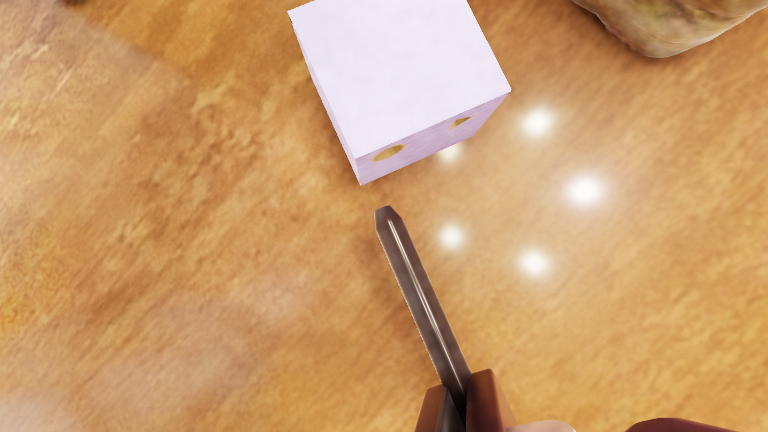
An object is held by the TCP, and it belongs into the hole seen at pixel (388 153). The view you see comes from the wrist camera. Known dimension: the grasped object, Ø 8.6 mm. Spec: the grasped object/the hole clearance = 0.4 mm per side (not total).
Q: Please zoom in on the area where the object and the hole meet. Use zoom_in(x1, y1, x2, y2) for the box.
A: zoom_in(210, 70, 470, 330)
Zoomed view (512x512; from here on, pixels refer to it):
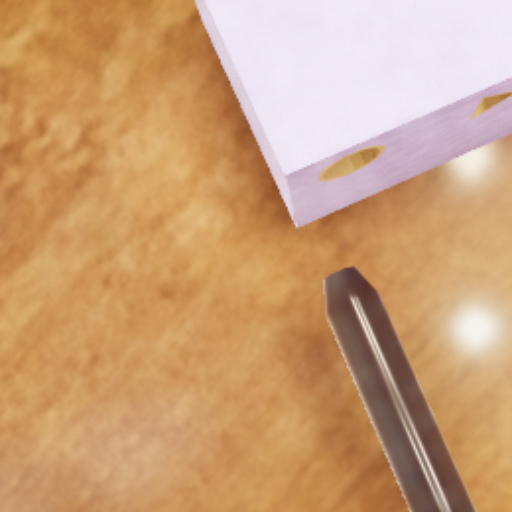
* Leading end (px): (339, 273)
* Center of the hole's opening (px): (351, 163)
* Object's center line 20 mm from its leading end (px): (392, 396)
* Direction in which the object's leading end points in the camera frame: [-0.40, -0.90, 0.16]
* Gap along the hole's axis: 15 mm
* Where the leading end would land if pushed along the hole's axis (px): (299, 187)
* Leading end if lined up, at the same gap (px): (391, 249)
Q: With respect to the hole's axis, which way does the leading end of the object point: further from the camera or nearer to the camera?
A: Further
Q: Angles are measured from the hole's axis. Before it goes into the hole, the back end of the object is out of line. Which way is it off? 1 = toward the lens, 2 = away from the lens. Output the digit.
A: 1
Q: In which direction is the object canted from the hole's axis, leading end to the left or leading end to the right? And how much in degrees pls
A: Right, 1°
